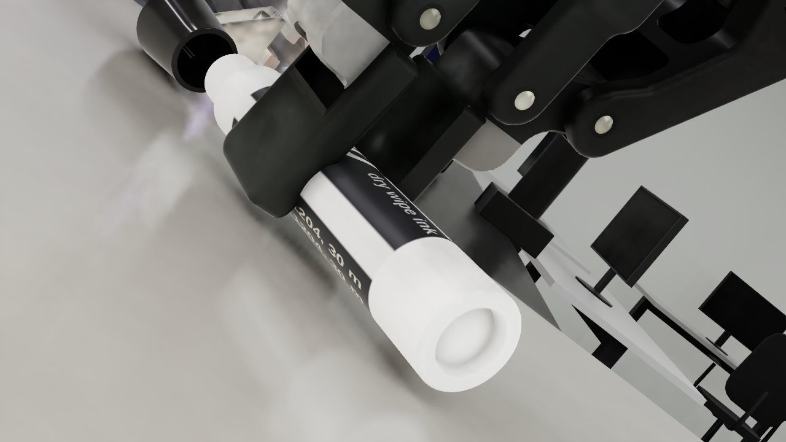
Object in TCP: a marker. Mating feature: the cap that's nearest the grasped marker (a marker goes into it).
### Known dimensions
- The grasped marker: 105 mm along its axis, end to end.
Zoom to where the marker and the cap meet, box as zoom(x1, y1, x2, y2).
zoom(130, 0, 280, 150)
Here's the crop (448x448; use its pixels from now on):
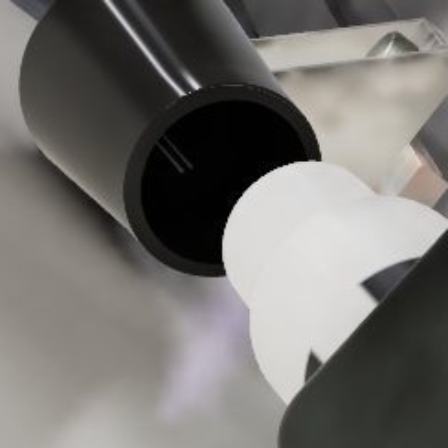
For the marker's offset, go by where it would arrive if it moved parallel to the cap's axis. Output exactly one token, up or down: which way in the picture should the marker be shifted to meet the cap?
down
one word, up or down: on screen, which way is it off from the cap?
up
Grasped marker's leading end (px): (301, 239)
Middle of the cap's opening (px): (225, 182)
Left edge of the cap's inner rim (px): (140, 199)
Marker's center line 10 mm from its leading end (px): (351, 293)
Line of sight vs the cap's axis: 29.4°
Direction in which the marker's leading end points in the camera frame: [-0.45, -0.47, 0.76]
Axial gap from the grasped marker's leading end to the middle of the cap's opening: 14.5 mm
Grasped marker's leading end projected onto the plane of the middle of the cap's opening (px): (235, 164)
